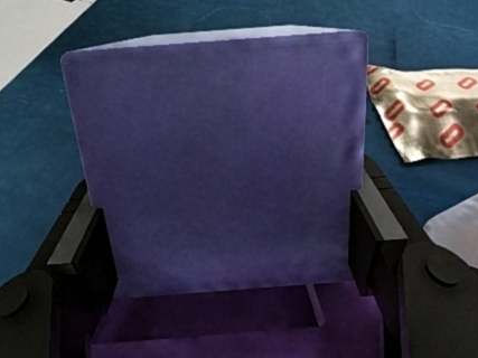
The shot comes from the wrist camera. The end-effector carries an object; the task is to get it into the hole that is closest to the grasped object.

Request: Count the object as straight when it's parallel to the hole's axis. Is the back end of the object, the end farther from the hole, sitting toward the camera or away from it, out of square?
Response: Toward the camera

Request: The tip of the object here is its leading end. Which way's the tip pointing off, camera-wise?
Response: Away from the camera.

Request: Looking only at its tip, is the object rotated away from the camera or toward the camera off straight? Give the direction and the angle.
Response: Away from the camera, 6°

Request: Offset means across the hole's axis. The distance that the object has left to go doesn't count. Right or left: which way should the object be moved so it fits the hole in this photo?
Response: left

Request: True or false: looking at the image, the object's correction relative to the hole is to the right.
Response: False

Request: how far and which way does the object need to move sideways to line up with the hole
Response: 11.6 mm left
